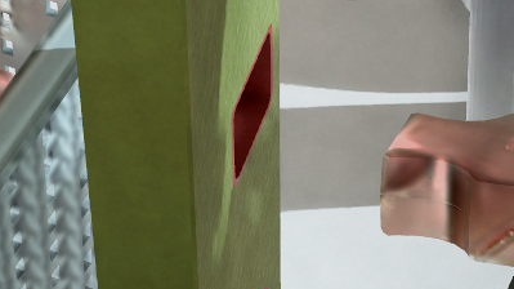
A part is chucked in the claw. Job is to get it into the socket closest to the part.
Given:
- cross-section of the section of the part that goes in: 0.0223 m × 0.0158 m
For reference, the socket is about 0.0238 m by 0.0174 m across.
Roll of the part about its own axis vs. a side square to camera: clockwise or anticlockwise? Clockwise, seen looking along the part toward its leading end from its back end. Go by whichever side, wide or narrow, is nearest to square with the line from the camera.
Anticlockwise

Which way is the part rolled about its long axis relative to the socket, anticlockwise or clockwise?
Clockwise

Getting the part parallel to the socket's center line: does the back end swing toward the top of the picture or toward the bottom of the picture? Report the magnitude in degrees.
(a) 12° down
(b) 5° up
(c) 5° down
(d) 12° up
c

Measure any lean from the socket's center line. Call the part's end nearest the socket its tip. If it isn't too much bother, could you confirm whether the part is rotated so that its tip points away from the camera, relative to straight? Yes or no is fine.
Yes

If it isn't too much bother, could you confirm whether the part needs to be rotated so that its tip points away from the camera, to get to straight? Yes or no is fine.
No

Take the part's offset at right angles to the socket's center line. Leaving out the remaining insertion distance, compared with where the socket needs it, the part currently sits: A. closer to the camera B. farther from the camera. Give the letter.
A

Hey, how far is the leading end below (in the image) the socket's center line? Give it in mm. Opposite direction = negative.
+6.8

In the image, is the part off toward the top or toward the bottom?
Bottom
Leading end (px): (393, 172)
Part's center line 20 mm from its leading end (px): (509, 183)
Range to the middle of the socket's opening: 36.6 cm
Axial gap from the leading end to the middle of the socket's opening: 27.7 mm
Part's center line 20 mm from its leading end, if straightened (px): (509, 194)
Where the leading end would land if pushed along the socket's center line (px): (240, 143)
